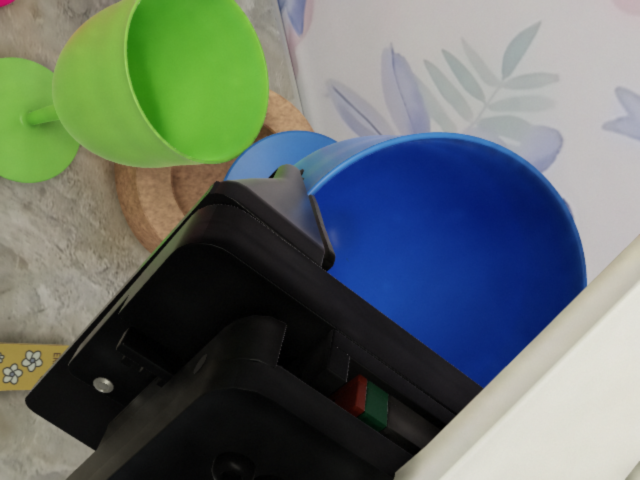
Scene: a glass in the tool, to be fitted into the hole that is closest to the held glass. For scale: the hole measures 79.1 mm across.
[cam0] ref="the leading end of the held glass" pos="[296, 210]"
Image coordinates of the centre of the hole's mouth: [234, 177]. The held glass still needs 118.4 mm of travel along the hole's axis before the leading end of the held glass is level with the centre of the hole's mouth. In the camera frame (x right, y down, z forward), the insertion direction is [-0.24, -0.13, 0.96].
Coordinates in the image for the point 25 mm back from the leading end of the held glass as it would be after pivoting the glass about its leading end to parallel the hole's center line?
[308, 215]
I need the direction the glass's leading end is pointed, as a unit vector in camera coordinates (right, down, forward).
[-0.23, -0.18, 0.96]
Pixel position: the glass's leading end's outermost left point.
[217, 212]
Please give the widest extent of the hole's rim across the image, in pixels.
125
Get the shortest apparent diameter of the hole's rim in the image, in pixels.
123
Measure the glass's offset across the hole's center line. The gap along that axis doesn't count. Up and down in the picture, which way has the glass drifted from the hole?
Down
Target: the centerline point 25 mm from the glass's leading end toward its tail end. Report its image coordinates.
[308, 218]
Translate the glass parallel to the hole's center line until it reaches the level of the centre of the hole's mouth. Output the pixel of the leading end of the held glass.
[258, 194]
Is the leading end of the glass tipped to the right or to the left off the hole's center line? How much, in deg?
1° right
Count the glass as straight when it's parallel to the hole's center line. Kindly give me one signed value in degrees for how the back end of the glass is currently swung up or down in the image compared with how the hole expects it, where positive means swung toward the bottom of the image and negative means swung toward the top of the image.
+3°
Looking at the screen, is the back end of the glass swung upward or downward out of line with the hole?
downward
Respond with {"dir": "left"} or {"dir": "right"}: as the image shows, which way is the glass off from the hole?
{"dir": "right"}
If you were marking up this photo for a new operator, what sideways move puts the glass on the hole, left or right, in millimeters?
Left, 16 mm
